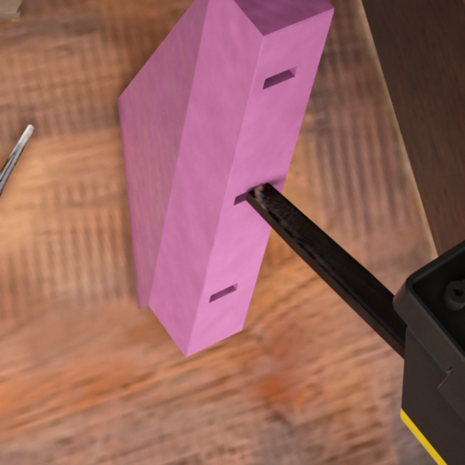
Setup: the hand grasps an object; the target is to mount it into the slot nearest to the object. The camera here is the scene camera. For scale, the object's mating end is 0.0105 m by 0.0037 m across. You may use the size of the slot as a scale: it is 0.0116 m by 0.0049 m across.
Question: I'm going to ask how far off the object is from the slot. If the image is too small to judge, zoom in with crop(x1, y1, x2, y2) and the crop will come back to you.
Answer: crop(210, 140, 370, 300)
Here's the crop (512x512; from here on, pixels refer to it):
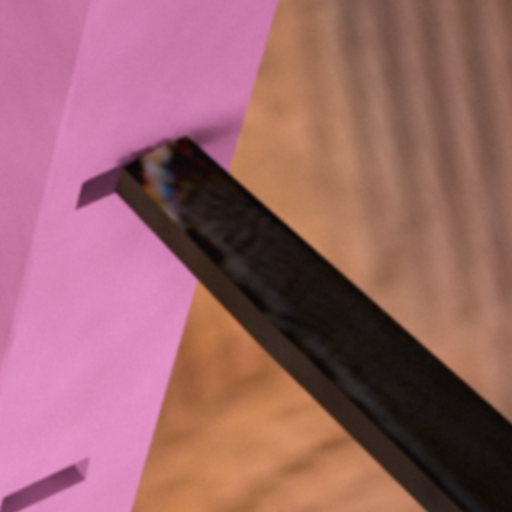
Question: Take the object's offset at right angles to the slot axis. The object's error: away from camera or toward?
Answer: Toward the camera.
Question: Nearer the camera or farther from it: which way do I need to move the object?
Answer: Farther from it.
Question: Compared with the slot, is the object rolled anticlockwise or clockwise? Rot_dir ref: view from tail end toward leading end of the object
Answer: clockwise
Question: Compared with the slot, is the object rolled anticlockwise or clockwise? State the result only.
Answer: clockwise
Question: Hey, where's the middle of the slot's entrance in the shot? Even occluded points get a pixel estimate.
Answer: (126, 174)
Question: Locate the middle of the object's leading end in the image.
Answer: (150, 162)
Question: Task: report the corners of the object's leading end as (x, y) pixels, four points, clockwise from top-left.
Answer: (121, 167), (186, 133), (177, 158), (112, 191)
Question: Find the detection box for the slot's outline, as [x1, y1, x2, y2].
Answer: [74, 138, 178, 211]
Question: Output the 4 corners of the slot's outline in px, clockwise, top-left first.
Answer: (82, 181), (178, 138), (170, 168), (74, 211)
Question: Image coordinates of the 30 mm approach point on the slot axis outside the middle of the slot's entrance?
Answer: (299, 397)
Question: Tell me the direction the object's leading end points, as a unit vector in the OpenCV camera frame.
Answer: [-0.66, -0.65, 0.38]
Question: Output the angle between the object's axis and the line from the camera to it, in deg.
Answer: 67
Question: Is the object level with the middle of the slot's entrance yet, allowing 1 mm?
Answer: yes
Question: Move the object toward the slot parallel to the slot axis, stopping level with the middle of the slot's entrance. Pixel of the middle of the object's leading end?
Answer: (145, 156)
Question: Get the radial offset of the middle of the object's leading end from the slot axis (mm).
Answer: 2.6
